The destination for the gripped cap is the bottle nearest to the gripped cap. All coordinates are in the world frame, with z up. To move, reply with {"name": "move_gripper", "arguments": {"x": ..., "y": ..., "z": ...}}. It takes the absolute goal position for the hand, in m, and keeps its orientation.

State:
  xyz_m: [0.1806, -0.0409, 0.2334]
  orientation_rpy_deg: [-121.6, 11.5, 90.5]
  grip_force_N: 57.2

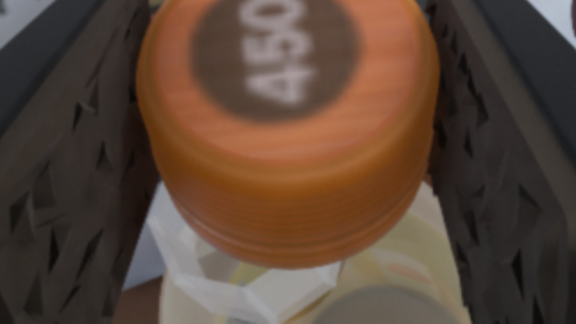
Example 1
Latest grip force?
57.2 N
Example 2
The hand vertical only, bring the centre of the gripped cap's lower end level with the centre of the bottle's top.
{"name": "move_gripper", "arguments": {"x": 0.1806, "y": -0.0409, "z": 0.2186}}
